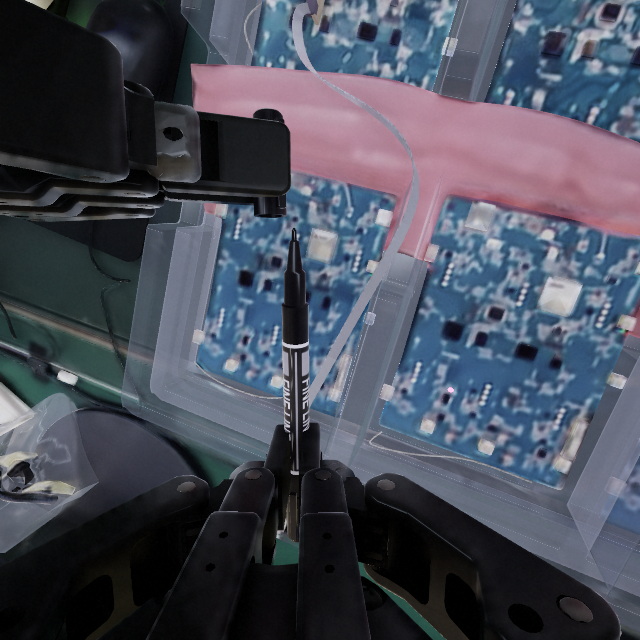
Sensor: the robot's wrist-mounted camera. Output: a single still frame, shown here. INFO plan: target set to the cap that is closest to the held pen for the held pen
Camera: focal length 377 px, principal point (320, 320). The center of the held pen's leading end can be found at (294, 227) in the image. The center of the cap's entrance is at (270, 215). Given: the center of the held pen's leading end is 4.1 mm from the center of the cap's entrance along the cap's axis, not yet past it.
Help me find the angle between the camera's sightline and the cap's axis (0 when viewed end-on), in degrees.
83 deg
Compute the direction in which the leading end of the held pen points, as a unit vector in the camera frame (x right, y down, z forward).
[0.01, -0.94, -0.33]
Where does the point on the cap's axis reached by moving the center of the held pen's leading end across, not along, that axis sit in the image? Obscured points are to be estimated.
(270, 228)
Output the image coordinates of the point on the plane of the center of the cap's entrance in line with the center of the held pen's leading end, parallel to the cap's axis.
(294, 214)
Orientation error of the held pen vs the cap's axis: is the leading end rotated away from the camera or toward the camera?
toward
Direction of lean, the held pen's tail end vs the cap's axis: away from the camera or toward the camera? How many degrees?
away, 12 deg
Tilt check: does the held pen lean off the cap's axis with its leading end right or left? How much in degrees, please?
left, 1 deg
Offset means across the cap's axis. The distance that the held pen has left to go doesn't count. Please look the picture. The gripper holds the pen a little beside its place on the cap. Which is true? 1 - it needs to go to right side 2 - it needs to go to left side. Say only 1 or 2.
2
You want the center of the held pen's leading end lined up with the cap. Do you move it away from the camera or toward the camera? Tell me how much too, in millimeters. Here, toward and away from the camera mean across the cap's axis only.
Unclear from this view: somewhere between 1.0 mm away and 11.0 mm away. A closer look or another angle would help.
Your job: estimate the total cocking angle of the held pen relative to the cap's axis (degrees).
12 deg
